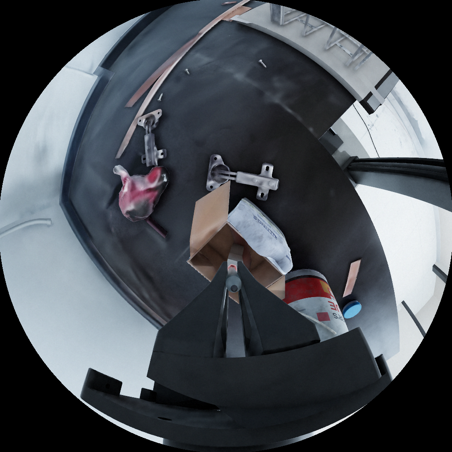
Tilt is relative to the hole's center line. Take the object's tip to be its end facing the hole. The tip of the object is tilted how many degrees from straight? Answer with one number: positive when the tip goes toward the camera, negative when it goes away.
-13°

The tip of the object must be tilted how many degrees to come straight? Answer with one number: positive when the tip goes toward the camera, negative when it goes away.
+13°

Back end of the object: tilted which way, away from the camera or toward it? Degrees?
Toward the camera, 13°

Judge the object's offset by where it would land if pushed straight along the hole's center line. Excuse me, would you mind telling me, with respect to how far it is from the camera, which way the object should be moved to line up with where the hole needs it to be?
Farther from the camera

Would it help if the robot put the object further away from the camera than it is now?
Yes
